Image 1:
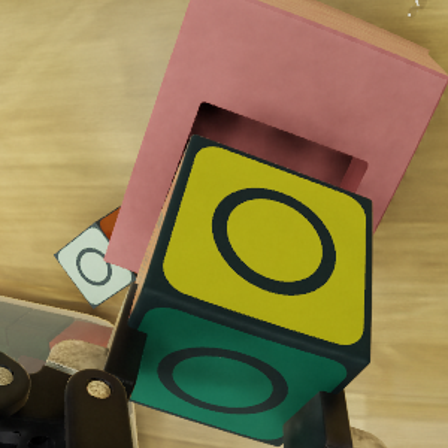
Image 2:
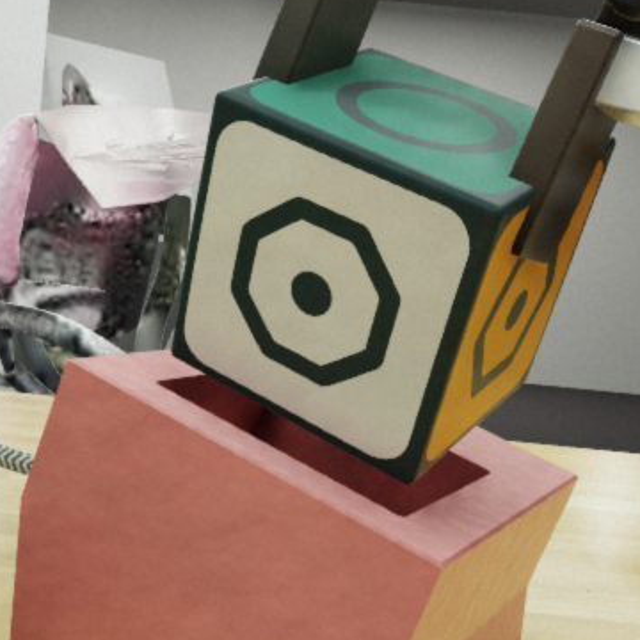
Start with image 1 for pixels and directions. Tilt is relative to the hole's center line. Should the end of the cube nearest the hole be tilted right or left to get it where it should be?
left
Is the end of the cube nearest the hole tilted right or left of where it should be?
right
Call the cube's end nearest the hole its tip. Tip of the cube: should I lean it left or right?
Left.
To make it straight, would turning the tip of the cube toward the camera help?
No
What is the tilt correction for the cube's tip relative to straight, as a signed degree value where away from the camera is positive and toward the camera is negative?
+17°
